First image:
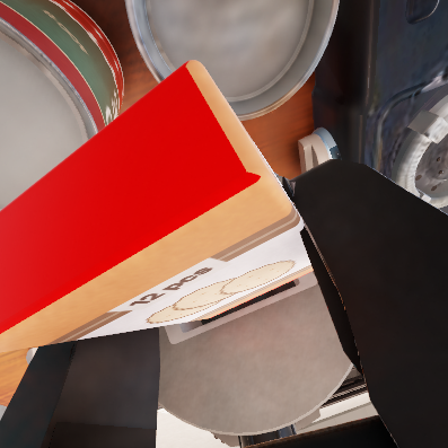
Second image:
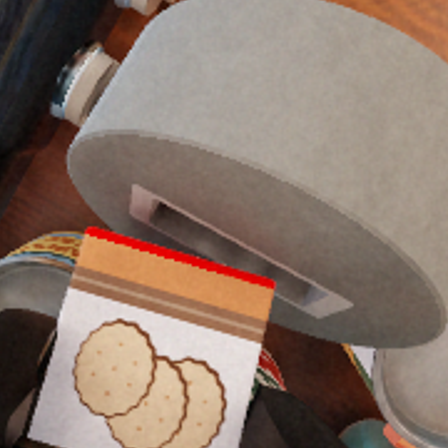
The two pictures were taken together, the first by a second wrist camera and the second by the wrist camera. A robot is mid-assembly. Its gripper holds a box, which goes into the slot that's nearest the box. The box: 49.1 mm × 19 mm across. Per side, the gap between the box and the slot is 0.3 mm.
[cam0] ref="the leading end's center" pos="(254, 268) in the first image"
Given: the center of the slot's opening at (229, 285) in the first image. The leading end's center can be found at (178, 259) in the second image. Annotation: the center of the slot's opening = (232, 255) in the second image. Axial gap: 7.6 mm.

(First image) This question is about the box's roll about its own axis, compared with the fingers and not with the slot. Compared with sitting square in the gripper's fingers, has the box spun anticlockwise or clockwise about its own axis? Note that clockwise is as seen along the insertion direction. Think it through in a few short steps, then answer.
Across its leading end, its midline runs from (244, 245) to (265, 293)
Square in the fingers, that would run from (245, 245) to (264, 293)
So it's rolled about 2° anticlockwise
=> Anticlockwise

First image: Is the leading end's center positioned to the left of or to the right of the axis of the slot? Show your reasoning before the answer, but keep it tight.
Leading end at (254, 268), slot at (229, 285)
Gap along the axis ≈ 7.6 mm
Pushed straight in, it lands at (256, 271)
Its miss has a component of 27.0 px to the right
Scale that way ≈ 2.56 px/mm
Offset = 27.0 / 2.56 = 10.5 mm
=> Right

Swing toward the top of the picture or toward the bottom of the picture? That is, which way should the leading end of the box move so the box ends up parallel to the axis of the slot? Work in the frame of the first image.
Down

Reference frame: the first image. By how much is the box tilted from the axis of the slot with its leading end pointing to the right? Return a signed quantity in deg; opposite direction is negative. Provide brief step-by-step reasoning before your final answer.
Leading end at (254, 268)
50 mm back along its center line: (168, 246)
If it were straight, that would be at (222, 229)
The difference has a component of 55.8 px to the left
At about 5.08 px/mm, that's 55.8 / 5.08 = 11.0 mm
Its back end leans asin(11.0 / 50) = 13° that way, so its leading end points to the right
=> 13

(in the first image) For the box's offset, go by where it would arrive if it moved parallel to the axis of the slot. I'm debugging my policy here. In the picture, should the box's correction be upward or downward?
Downward

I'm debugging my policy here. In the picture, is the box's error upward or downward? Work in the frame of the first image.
Upward

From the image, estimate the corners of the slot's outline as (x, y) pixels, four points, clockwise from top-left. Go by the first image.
(165, 286), (278, 237), (300, 284), (180, 334)

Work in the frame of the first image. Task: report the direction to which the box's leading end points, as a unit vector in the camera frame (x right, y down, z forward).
[0.40, 0.20, 0.89]

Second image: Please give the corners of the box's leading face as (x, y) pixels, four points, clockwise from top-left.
(88, 223), (281, 280), (257, 290), (88, 240)

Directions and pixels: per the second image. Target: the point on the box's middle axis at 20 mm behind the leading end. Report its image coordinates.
(158, 334)

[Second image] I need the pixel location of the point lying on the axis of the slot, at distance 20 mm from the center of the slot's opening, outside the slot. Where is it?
(197, 323)

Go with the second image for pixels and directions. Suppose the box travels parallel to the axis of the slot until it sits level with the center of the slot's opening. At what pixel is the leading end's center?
(192, 234)
